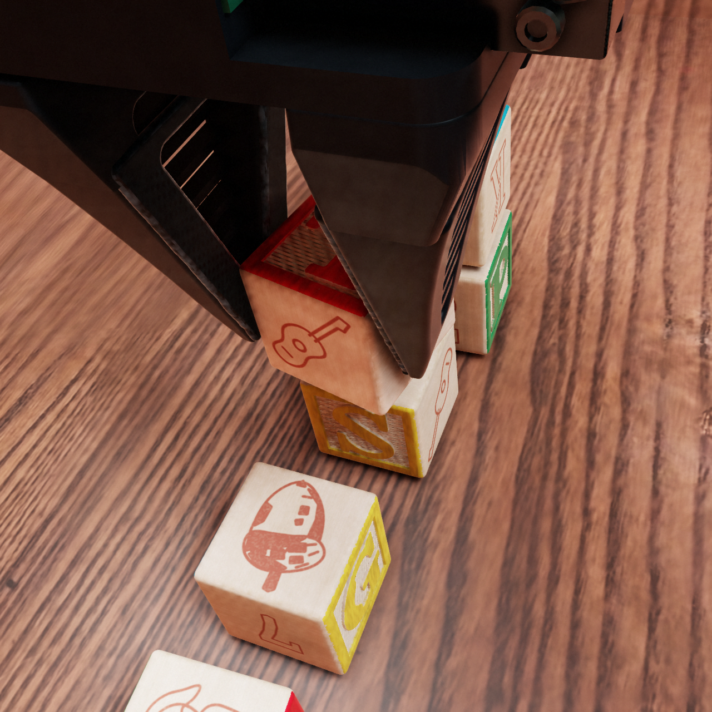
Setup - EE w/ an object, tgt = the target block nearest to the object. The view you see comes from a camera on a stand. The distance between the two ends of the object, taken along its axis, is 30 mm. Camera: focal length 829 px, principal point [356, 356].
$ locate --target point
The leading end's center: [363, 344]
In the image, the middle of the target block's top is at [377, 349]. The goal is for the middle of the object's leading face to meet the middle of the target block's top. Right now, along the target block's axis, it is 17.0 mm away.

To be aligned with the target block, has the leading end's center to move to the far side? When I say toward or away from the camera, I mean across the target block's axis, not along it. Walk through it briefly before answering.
Leading end at [363, 344], target block at [377, 349]
Gap along the axis ≈ 17.0 mm
Pushed straight on, it lands at [373, 393]
Its miss has a component of 42.5 px to the near side
Scale that way ≈ 3.21 px/mm
Offset = 42.5 / 3.21 = 13.2 mm
Final answer: Yes
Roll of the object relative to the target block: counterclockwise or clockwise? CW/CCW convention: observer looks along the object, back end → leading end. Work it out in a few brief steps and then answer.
Across its leading end, its midline runs from [308, 322] to [422, 369]
Matched to the target block, that would run from [301, 331] to [429, 358]
So it's rolled about 12° clockwise
Final answer: Clockwise
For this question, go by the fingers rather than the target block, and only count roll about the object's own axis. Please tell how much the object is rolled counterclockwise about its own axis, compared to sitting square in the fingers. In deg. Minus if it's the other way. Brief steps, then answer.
Across its leading end, its midline runs from [308, 322] to [422, 369]
Square in the fingers, that would run from [301, 331] to [428, 359]
So it's rolled about 12° clockwise
Final answer: -12
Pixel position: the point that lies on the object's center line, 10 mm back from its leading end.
[357, 313]
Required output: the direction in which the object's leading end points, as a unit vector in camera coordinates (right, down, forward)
[0.14, 0.65, 0.75]
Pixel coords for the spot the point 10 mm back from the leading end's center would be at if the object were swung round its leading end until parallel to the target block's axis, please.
[357, 313]
